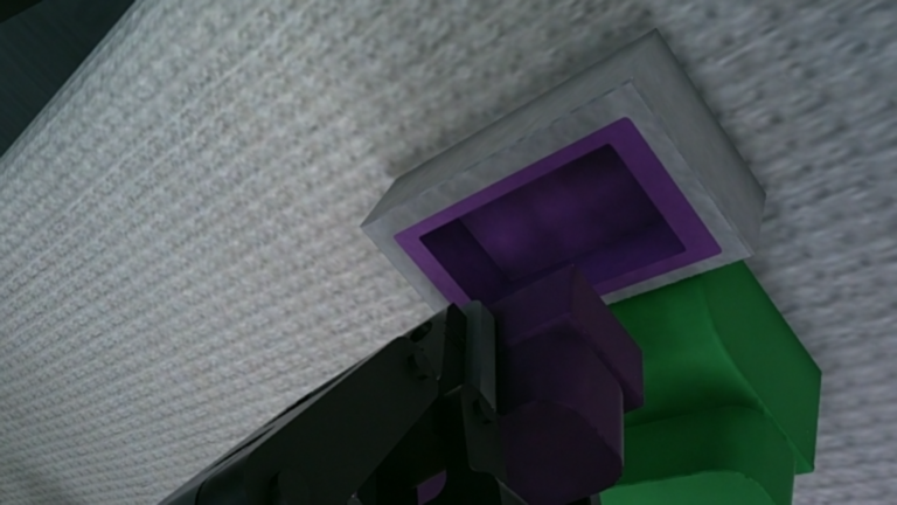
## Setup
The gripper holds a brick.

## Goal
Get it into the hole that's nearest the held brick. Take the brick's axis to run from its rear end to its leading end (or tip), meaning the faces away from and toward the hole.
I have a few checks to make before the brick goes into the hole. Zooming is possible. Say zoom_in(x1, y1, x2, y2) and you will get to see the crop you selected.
zoom_in(350, 30, 810, 490)
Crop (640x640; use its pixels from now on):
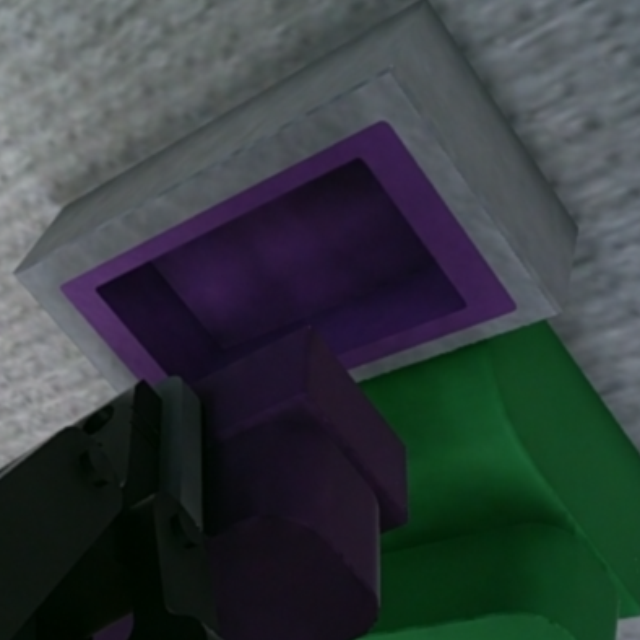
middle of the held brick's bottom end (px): [210, 458]
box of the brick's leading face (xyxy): [28, 322, 409, 570]
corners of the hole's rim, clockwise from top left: [93, 288], [360, 155], [469, 307], [194, 407]
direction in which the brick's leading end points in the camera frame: [0.17, -0.55, 0.82]
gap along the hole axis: 29 mm
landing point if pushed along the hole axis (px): [258, 357]
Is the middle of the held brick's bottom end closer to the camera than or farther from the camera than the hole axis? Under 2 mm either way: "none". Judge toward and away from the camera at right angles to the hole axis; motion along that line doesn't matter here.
farther
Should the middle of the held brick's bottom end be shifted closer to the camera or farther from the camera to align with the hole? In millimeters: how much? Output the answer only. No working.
15 mm closer
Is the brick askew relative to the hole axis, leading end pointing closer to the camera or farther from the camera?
farther
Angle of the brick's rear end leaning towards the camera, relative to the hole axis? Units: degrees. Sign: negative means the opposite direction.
10
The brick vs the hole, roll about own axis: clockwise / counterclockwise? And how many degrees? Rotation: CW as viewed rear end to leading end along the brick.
2° clockwise
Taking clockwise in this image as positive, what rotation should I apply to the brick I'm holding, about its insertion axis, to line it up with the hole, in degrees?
-2°
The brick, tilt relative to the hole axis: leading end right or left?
left
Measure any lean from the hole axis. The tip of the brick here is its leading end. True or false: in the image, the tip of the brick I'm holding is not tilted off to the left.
False
